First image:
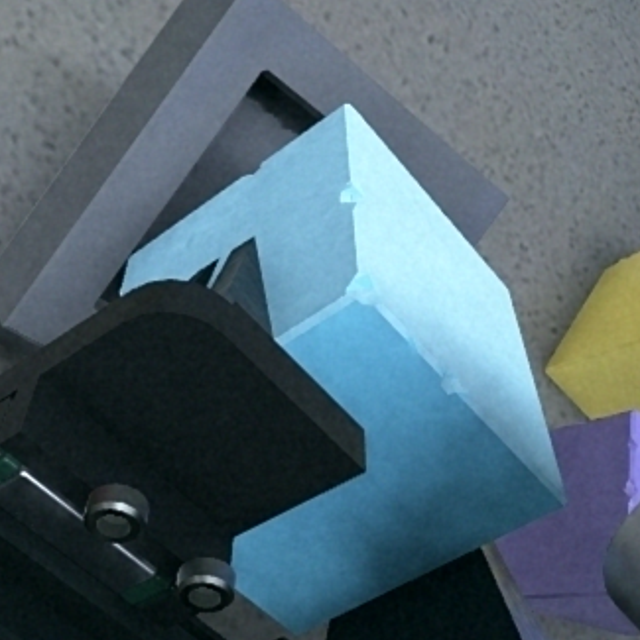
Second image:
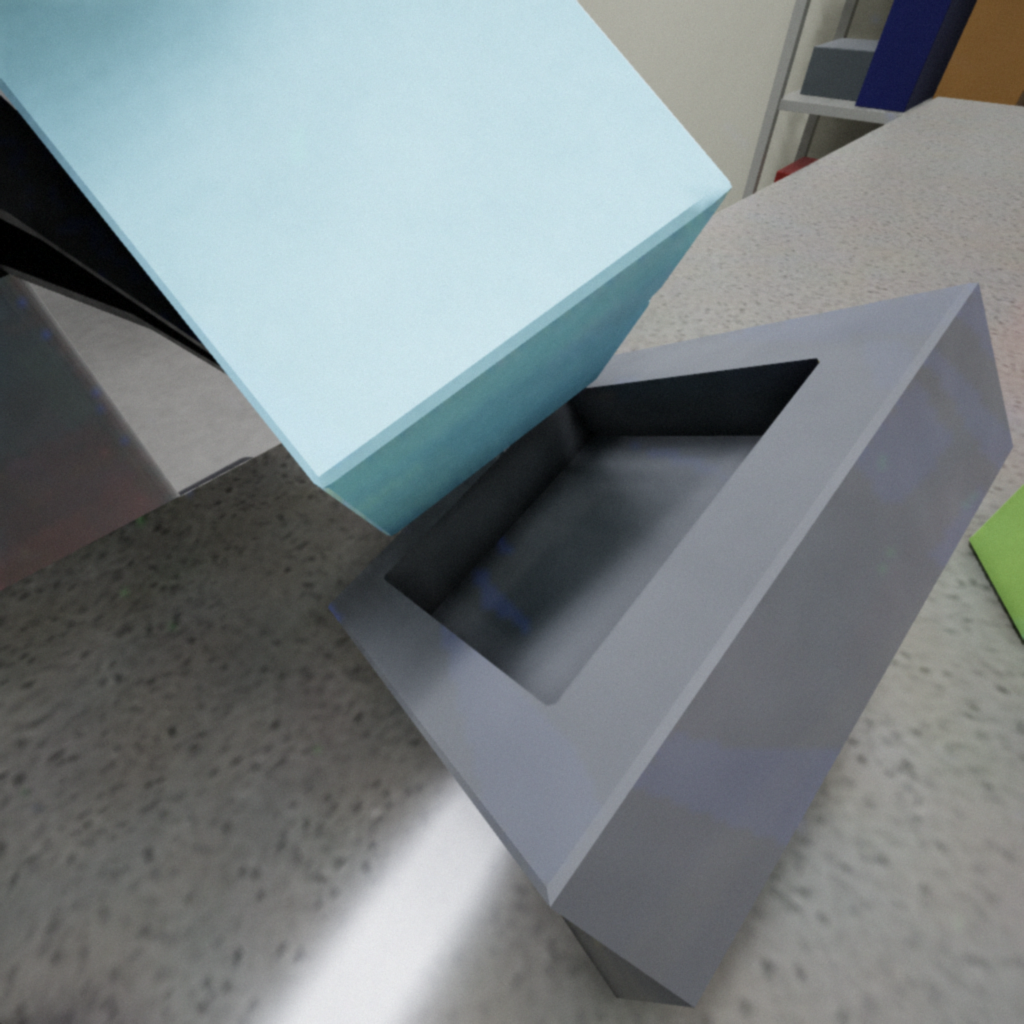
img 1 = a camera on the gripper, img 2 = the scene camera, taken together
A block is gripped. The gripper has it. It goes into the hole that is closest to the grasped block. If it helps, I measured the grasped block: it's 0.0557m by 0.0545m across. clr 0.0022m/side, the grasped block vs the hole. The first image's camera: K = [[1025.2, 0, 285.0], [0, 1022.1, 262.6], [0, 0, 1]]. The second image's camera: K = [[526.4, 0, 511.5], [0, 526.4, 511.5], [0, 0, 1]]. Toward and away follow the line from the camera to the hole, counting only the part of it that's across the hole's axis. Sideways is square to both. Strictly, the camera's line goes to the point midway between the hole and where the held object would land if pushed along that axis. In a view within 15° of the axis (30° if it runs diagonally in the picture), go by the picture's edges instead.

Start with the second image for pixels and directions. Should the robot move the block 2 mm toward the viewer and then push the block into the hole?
Not yet. That move goes the wrong way. Swing the block's rear end 3° to the right and 27° toward the viewer, pivoting on its leading end. Twist it 9° anticlockwise, as seen from its rear end. Shift the block 2 mm away from the viewer. Then push it straight in.

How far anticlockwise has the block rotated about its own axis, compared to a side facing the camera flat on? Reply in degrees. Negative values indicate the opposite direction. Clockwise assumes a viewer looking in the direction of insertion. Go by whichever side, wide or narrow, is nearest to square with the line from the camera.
17
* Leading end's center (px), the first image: (319, 273)
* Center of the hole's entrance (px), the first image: (281, 259)
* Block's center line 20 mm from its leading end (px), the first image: (320, 334)
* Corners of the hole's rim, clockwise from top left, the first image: (264, 66), (448, 216), (295, 425), (91, 307)
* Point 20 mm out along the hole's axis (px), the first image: (320, 291)
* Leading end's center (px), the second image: (514, 411)
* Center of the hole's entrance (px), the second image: (559, 489)
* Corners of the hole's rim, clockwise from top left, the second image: (563, 391), (823, 357), (550, 709), (382, 578)
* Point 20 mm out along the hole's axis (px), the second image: (490, 395)
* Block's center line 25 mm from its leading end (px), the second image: (411, 285)
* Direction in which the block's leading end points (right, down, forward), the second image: [0.63, 0.78, -0.03]
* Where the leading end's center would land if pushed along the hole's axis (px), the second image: (570, 489)
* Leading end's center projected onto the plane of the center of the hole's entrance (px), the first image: (287, 248)

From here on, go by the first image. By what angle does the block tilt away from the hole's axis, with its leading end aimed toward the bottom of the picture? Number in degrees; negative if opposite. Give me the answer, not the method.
-26

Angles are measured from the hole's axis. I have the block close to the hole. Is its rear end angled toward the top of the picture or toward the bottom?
Bottom
